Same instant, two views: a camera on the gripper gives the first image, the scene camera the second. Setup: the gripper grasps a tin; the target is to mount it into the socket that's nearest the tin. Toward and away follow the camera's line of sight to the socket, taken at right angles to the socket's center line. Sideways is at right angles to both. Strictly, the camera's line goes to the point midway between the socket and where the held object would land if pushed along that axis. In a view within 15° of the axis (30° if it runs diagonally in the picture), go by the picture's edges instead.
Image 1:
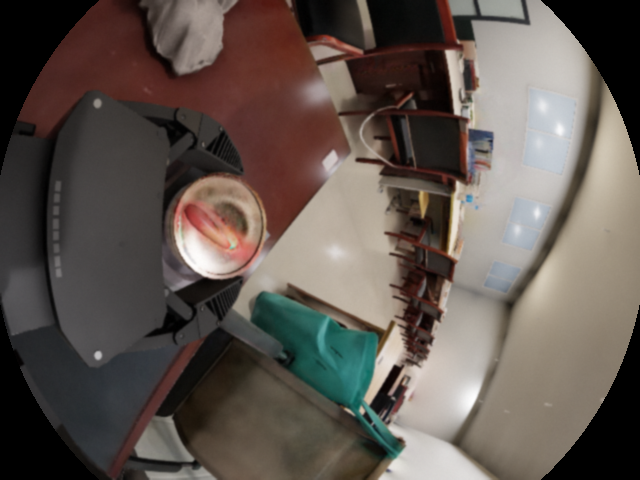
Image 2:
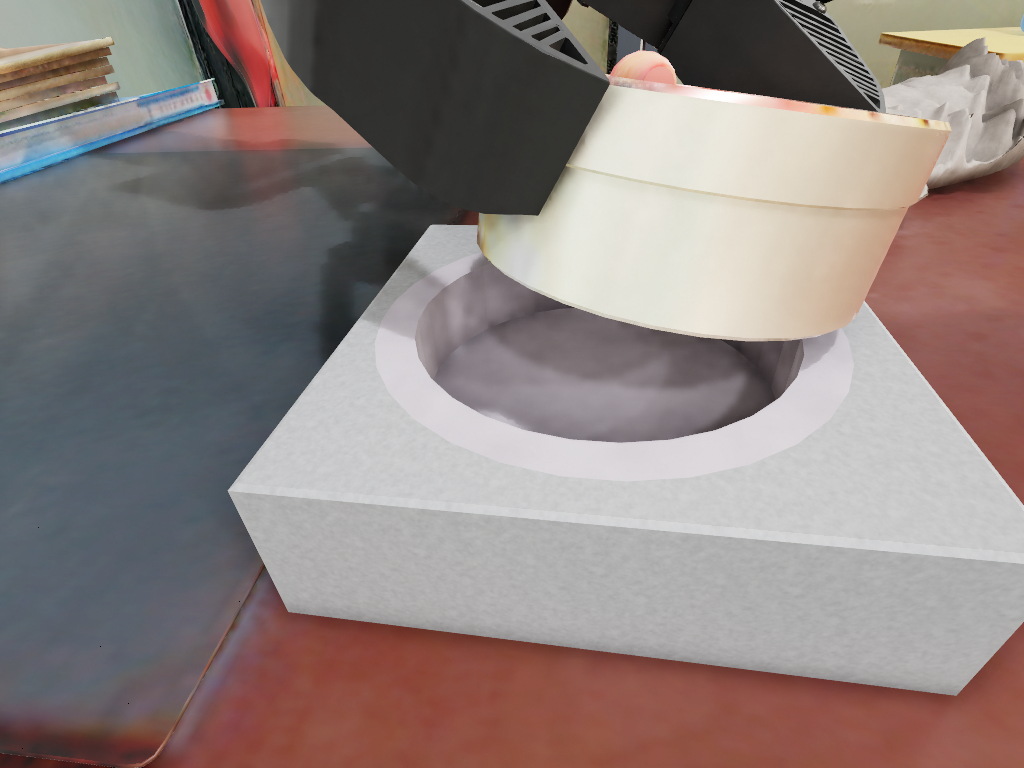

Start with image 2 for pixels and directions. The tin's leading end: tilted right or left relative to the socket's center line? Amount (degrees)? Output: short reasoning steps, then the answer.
Leading end at [656, 261]
30 mm back along its center line: [697, 104]
If it were straight, that would be at [675, 104]
The difference has a component of 23.6 px right
At about 5.69 px/mm, that's 23.6 / 5.69 = 4.1 mm
Its tail end leans asin(4.1 / 30) = 8° that way, so its leading end points left
Answer: Left, 8°
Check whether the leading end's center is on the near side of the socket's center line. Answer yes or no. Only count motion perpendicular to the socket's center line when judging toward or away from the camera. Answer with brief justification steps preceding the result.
Image 2: leading end at [656, 261], socket at [600, 317]
Image 1: leading end at [207, 225], socket at [202, 240]
Let g be the gap along the axis, d the offset away from image 2's camera, and s the offset to the right in image 2
s ≈ 10.6 mm
In image 2 it looks 12.4 mm out along the axis: 0.87 g + 0.49 d - 0.02 s = 12.4
In image 1 it looks -2.9 mm out along the axis: 0.43 g - 0.88 d + 0.21 s = -2.9
Solving: g = 8.8 mm, d = 10.1 mm
Answer: No
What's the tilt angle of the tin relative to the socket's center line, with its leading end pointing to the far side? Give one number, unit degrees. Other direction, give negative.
-7
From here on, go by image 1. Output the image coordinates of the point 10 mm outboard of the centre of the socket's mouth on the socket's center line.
[206, 243]
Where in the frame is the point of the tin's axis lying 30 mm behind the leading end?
[223, 225]
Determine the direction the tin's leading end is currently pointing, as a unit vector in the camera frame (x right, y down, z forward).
[-0.79, -0.05, 0.62]
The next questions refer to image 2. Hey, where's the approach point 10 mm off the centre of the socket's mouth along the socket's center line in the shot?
[603, 274]
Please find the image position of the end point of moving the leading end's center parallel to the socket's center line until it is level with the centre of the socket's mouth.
[652, 298]
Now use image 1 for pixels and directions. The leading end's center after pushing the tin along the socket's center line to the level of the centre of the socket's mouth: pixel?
[204, 223]
